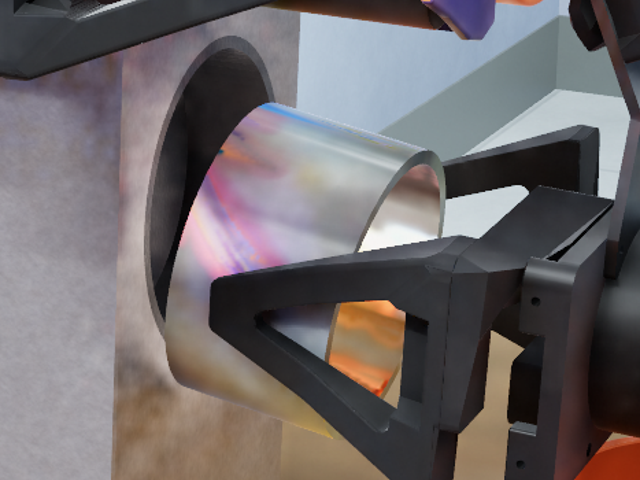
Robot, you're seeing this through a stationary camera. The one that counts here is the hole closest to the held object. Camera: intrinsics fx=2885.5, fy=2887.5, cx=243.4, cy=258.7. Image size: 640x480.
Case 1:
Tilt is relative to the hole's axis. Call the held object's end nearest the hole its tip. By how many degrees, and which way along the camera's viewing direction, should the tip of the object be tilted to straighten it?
3° away from the camera
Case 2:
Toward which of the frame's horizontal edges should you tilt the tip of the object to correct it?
Toward the bottom edge
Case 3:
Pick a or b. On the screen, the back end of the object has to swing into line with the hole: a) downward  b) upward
b
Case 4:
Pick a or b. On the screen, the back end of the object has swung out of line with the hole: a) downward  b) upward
a
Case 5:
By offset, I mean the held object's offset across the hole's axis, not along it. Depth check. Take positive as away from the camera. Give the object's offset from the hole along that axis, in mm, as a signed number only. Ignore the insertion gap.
+1.5
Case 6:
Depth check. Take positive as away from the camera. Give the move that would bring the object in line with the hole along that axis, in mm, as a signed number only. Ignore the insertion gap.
-1.5
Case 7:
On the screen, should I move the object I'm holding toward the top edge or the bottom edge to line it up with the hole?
top
